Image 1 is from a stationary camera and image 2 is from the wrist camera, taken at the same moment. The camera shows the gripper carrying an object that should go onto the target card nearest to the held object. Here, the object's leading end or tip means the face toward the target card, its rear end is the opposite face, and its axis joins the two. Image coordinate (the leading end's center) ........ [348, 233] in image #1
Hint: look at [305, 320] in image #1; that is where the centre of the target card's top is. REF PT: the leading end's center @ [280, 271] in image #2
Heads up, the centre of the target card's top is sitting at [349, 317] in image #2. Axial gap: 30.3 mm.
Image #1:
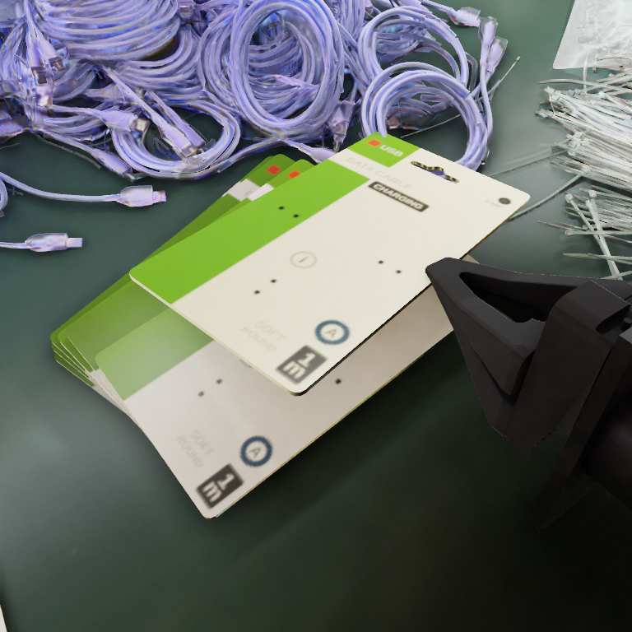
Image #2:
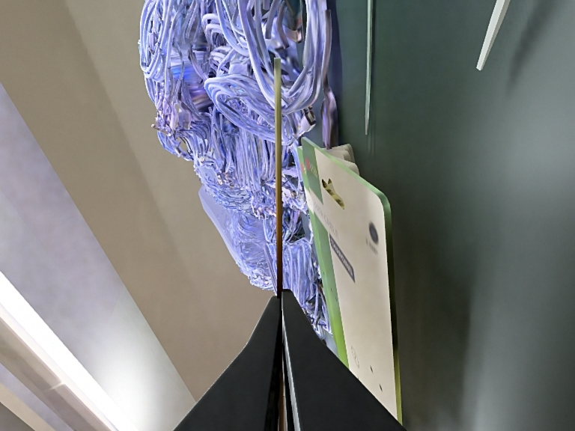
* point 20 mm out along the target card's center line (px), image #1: [304, 296]
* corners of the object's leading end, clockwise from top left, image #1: [122, 276], [378, 133], [533, 197], [298, 399]
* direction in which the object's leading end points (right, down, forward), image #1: [-0.04, 0.73, 0.68]
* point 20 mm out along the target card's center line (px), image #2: [314, 327]
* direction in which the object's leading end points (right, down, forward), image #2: [1.00, -0.01, 0.03]
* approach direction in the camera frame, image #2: [0.96, -0.25, 0.09]
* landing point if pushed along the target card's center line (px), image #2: [336, 255]
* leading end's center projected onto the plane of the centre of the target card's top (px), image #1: [347, 272]
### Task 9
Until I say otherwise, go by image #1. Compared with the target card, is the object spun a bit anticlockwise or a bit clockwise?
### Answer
anticlockwise
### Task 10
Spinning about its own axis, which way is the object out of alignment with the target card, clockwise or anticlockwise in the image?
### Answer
It's out anticlockwise.
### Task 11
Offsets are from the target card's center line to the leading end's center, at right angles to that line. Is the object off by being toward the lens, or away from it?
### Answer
Away from the lens, 29.2 mm.
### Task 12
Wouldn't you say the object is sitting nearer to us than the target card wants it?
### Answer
No
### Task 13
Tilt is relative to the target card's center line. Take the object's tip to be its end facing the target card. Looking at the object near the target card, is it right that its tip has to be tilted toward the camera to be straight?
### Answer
No
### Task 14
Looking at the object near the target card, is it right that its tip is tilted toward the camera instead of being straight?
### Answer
Yes
